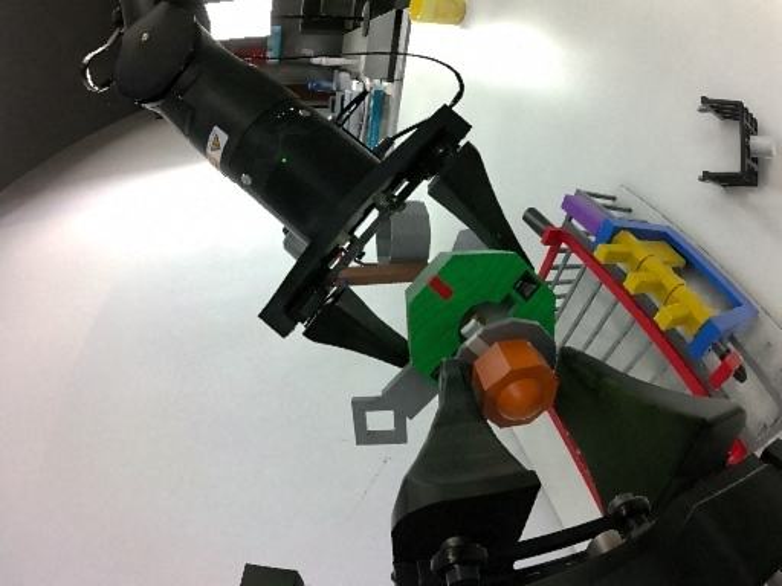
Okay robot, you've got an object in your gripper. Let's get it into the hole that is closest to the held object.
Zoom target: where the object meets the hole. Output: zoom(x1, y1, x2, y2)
zoom(430, 240, 610, 420)
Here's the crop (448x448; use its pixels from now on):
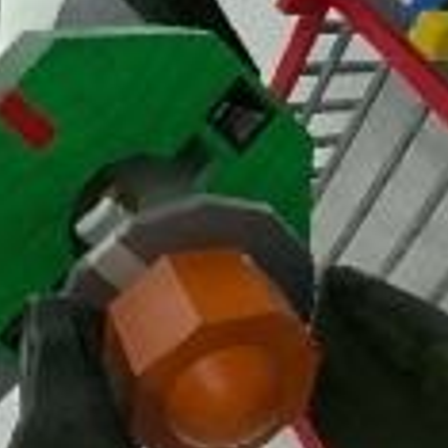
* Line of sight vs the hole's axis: 21.4 deg
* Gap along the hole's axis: 12 mm
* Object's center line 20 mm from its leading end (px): (199, 343)

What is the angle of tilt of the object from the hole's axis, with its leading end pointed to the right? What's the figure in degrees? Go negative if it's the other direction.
-1.3

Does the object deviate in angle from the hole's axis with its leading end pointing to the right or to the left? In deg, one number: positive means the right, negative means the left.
-1.3
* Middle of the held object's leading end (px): (160, 268)
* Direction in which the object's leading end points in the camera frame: [-0.03, -0.40, 0.92]

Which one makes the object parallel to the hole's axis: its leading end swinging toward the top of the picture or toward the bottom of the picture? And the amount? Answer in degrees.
15.3 deg down

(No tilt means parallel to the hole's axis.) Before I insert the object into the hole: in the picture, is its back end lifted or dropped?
Dropped
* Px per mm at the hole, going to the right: 5.5
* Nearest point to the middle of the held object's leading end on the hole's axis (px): (161, 245)
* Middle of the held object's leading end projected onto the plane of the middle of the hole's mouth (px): (140, 248)
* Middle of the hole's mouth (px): (140, 226)
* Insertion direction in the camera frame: [-0.01, -0.14, 0.99]

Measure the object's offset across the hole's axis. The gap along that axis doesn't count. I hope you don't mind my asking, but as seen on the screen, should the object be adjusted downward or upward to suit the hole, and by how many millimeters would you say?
Upward, 4 mm
